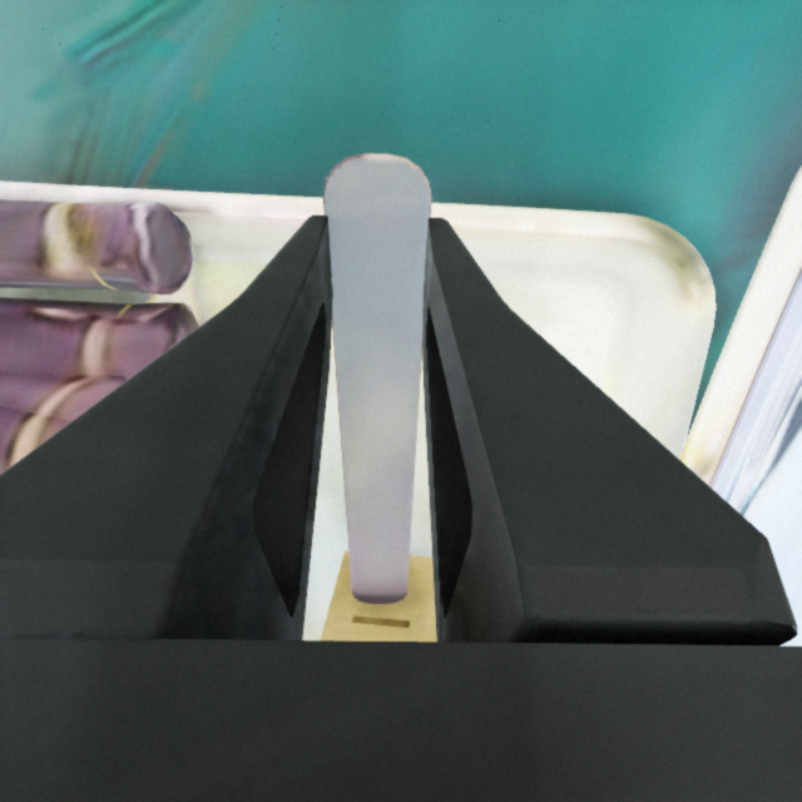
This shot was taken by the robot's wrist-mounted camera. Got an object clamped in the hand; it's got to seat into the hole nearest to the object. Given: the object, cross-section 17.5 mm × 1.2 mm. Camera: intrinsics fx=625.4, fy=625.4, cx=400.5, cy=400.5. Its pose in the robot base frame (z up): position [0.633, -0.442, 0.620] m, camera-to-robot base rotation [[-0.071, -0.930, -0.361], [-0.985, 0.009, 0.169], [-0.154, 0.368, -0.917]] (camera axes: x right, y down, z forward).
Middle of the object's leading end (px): (379, 602)
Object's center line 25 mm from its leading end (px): (379, 563)
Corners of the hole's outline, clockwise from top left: (352, 615), (410, 621), (409, 628), (351, 622)
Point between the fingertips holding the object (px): (378, 245)
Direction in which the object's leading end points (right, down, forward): [-0.02, 0.69, 0.72]
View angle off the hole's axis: 34°
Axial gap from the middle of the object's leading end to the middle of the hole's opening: 1.9 mm
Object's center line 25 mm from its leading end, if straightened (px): (372, 552)
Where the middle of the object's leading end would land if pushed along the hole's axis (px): (380, 606)

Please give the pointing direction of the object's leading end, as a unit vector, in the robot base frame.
[-0.90, 0.15, -0.40]

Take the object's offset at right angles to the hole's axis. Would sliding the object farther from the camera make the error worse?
Yes

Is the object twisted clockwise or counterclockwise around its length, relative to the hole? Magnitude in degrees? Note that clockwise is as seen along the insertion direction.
Counterclockwise, 8°

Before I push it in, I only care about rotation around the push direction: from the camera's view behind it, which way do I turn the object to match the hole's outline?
Clockwise

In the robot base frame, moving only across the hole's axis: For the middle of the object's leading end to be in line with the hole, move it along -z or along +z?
+z

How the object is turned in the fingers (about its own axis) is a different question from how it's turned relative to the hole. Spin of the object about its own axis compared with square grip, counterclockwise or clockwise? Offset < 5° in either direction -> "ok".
ok

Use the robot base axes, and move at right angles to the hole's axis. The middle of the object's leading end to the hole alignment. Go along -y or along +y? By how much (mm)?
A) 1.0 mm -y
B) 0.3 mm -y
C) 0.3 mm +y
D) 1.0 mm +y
A

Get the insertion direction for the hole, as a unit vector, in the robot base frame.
[-0.96, 0.04, -0.28]

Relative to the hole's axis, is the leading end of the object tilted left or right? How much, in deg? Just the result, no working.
Left, 4°

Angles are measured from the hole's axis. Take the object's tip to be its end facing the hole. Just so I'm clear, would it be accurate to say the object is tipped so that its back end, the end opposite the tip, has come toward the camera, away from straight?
Yes

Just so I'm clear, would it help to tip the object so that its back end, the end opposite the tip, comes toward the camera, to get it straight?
No
